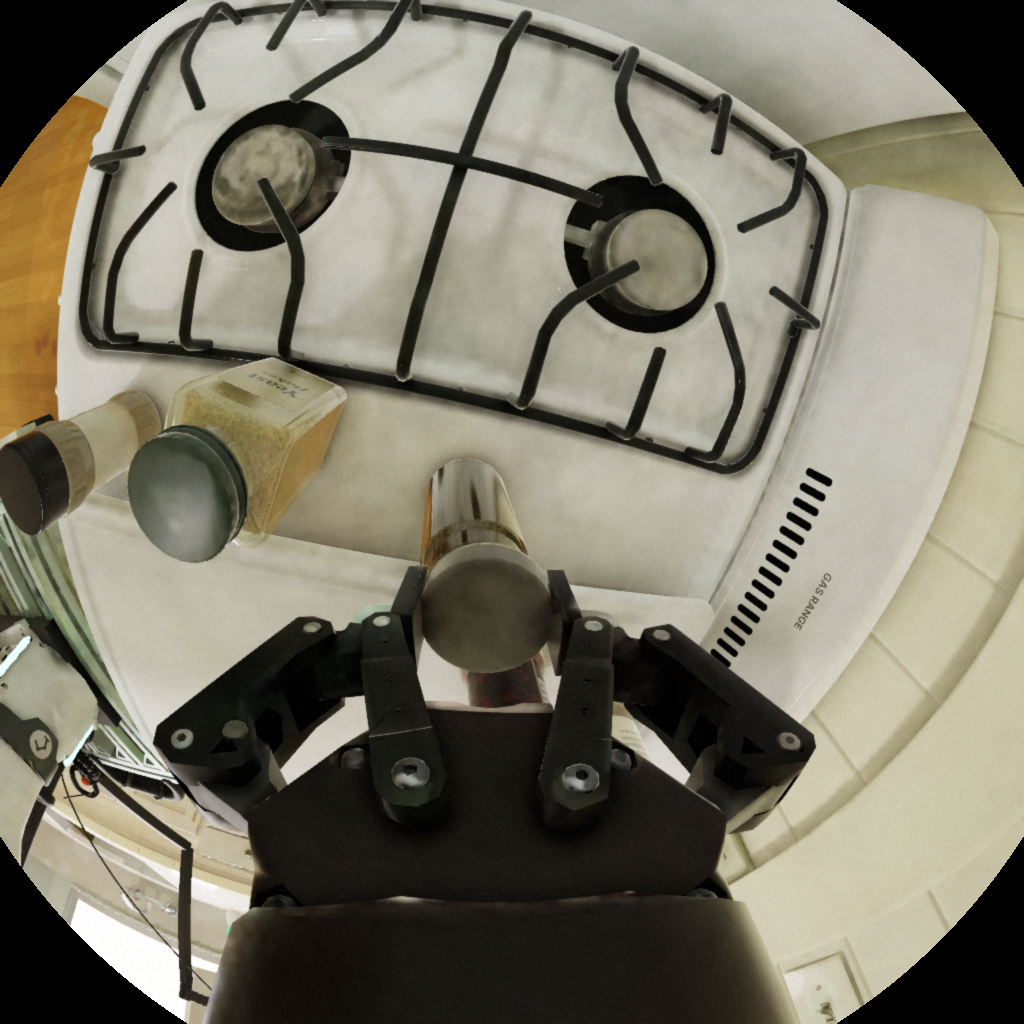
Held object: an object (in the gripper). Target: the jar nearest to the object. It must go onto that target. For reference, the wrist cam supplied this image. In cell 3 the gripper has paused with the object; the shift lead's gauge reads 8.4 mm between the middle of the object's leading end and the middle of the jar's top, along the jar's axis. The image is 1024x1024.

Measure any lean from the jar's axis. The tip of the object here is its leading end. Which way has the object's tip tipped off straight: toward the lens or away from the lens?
Away from the lens, by 9°.
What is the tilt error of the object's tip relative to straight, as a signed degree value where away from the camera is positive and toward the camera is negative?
+9°
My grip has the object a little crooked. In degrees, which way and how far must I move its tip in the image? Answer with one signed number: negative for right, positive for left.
5°
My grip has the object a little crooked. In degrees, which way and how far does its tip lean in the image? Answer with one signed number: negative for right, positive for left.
-5°
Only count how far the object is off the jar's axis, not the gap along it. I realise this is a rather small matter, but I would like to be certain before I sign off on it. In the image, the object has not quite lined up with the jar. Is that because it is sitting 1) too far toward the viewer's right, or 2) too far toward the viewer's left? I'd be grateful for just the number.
1
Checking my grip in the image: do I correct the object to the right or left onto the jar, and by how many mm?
Left, 2.5 mm
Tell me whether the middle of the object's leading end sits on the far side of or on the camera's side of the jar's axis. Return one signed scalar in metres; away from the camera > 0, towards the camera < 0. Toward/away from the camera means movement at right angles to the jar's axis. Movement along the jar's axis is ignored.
+0.0005
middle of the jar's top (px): (477, 587)
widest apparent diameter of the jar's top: 106 px
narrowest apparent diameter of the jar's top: 85 px
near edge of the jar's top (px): (470, 541)
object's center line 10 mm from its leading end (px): (486, 615)
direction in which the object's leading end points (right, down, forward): [-0.05, -0.30, 0.95]
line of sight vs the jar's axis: 36°
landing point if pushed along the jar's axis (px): (484, 587)
